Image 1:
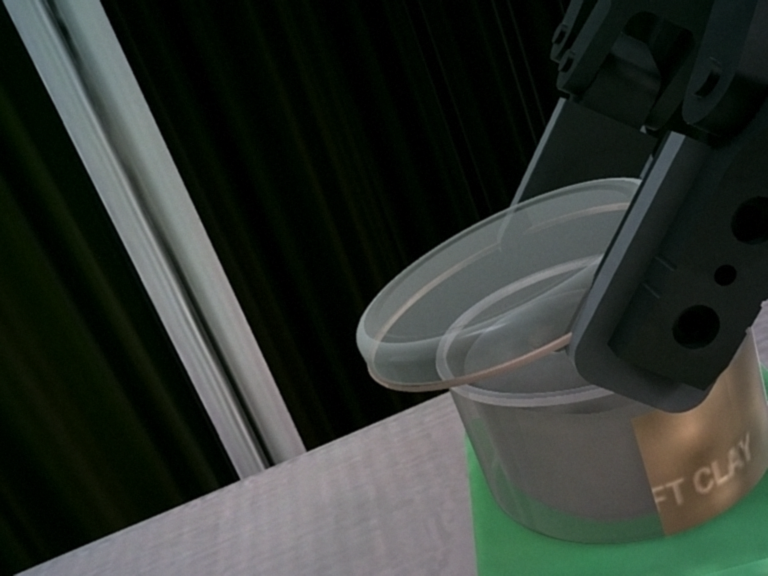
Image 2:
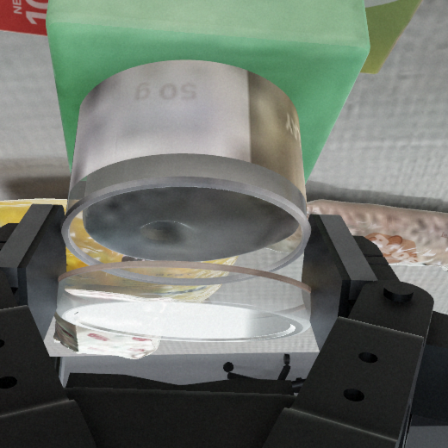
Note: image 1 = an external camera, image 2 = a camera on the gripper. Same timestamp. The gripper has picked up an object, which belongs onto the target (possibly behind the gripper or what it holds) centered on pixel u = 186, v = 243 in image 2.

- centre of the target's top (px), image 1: (579, 312)
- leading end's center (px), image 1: (515, 291)
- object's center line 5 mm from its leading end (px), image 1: (504, 269)
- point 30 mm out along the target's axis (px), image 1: (535, 166)
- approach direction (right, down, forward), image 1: [0.35, 0.88, 0.31]
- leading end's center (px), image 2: (185, 292)
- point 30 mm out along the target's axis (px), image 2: (184, 370)
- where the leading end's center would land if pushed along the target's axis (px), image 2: (186, 260)
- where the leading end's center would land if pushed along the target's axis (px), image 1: (528, 330)
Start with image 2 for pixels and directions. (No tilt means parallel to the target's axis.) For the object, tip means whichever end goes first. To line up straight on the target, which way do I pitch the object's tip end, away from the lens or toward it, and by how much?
Away from the lens, 8°
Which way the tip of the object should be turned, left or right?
It should be turned to the left.
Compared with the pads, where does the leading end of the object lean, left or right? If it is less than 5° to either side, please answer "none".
none
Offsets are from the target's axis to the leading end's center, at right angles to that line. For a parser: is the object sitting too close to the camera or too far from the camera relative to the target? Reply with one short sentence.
It is too far from the camera.
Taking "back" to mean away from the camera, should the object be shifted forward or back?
forward
